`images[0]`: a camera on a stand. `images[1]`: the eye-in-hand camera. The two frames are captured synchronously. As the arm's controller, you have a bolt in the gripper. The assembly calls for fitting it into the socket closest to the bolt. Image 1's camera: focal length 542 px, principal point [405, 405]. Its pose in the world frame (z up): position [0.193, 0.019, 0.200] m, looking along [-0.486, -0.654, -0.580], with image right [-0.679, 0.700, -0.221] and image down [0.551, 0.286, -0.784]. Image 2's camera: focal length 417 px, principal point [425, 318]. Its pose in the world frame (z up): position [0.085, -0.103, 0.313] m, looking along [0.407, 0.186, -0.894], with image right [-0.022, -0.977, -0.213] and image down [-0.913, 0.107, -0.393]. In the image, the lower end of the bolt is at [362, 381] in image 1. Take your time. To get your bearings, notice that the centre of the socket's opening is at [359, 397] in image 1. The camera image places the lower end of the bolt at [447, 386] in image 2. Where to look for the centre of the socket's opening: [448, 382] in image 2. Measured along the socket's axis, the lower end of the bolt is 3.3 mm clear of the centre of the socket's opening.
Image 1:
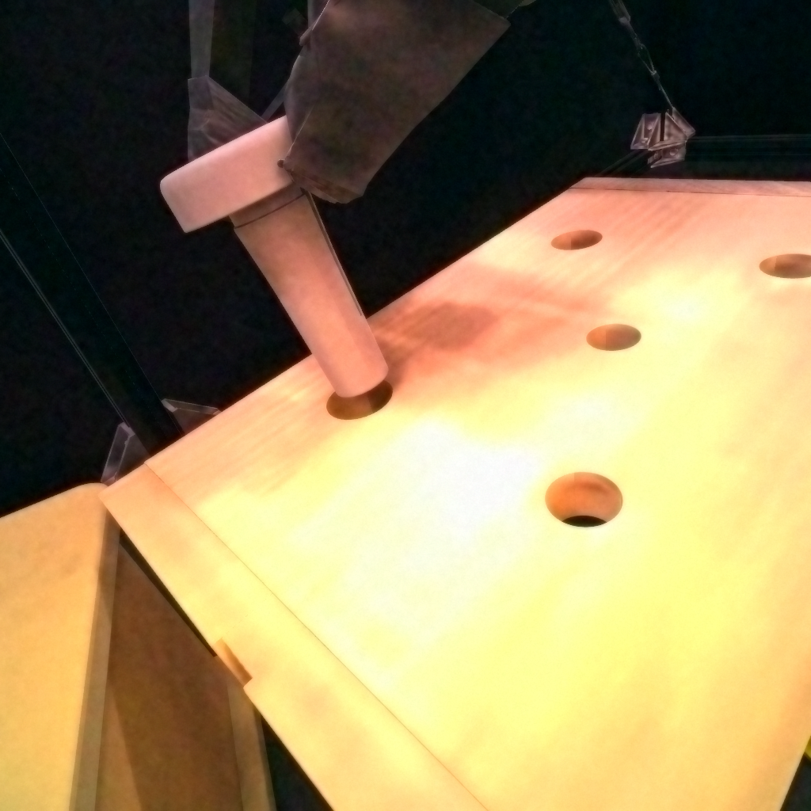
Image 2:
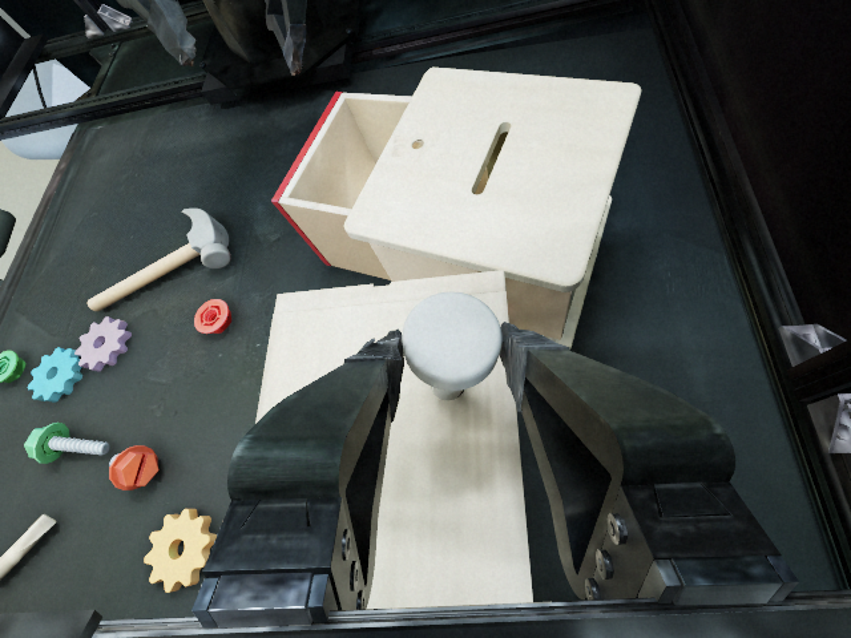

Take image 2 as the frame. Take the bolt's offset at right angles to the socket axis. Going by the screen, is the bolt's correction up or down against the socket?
The correction is up on the screen.
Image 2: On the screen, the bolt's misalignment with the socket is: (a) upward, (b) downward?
(b) downward
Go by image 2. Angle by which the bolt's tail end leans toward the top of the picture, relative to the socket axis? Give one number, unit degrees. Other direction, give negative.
4
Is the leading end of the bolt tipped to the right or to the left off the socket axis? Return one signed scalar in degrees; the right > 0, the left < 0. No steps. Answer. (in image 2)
-11
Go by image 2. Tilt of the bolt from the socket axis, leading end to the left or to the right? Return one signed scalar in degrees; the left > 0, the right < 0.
11
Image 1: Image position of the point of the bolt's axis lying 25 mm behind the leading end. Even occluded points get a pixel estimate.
[312, 287]
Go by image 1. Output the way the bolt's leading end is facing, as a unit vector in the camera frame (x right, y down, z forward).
[0.40, 0.79, 0.47]
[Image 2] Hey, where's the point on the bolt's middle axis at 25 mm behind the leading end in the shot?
[449, 366]
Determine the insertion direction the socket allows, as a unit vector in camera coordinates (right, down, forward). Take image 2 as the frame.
[0.21, 0.39, 0.89]
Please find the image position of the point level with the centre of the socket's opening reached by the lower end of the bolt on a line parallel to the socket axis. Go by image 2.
[448, 387]
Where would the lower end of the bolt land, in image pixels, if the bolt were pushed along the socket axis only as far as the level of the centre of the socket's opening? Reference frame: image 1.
[366, 392]
